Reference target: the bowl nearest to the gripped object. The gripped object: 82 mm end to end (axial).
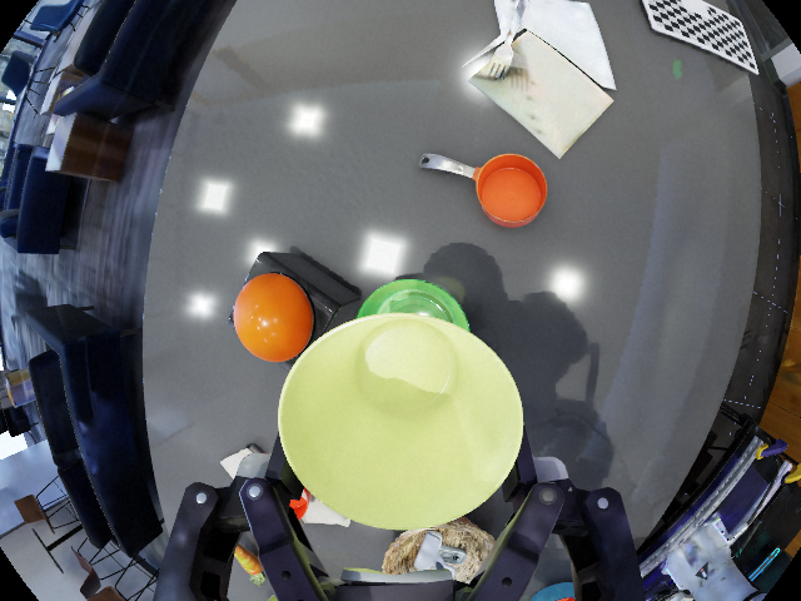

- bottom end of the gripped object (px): (406, 368)
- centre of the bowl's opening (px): (410, 338)
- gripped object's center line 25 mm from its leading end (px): (404, 382)
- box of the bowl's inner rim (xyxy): [355, 280, 469, 392]
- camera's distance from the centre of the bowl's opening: 32.4 cm
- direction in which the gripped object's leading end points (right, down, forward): [0.04, -0.06, 1.00]
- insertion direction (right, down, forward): [0.16, -0.09, 0.98]
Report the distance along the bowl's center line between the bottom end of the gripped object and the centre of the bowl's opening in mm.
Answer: Can't tell exactly from nearly end-on: roughly 142 to 176 mm. A look from the side would help.
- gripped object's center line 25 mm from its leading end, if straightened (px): (398, 384)
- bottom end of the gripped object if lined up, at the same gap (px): (376, 391)
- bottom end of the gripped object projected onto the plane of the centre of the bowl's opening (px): (427, 324)
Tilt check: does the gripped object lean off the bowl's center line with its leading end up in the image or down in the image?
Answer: down
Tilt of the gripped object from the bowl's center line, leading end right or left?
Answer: left
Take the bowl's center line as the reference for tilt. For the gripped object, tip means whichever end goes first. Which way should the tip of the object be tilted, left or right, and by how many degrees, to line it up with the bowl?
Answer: Right, 7 degrees
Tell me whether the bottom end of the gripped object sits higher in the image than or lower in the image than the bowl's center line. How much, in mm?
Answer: 14.7 mm higher
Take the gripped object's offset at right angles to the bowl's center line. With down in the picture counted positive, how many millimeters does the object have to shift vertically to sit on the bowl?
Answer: 14.7 mm
